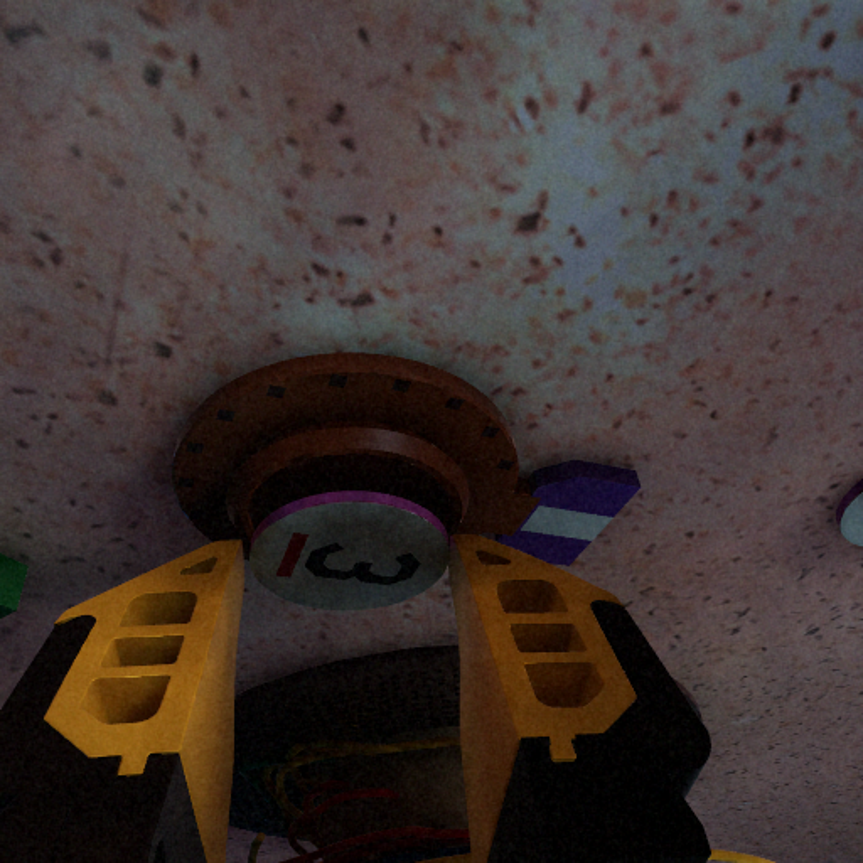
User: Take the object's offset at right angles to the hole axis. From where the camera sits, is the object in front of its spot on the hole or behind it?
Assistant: behind
